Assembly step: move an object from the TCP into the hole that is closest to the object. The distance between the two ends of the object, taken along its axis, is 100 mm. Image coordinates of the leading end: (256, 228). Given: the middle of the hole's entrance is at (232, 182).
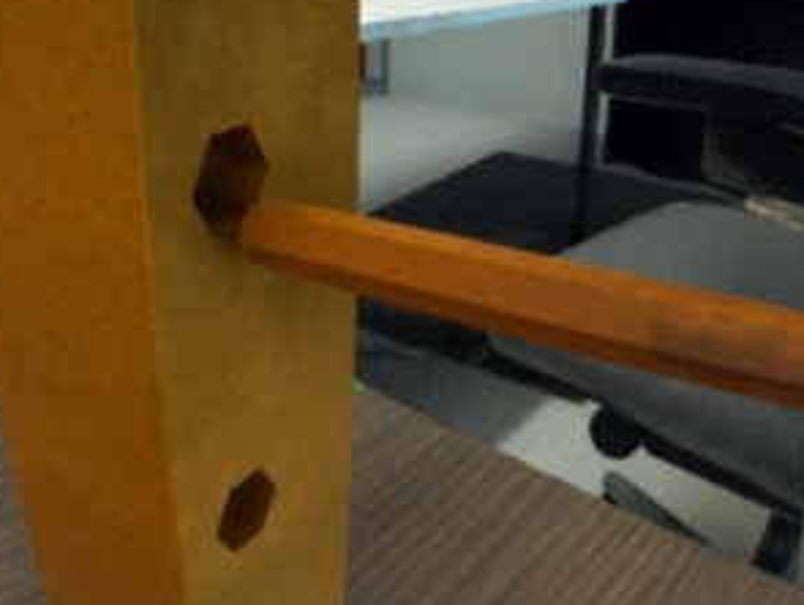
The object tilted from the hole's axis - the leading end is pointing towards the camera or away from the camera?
away
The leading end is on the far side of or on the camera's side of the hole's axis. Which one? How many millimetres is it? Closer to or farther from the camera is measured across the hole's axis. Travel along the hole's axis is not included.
far side, 1.8 mm
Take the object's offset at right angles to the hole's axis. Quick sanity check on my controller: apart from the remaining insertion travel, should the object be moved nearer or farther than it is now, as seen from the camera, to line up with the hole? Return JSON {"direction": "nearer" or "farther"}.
{"direction": "nearer"}
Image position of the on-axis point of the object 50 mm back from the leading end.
(747, 340)
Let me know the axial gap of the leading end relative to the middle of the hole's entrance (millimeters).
3.5 mm
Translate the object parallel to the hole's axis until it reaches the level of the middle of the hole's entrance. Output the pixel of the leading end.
(232, 221)
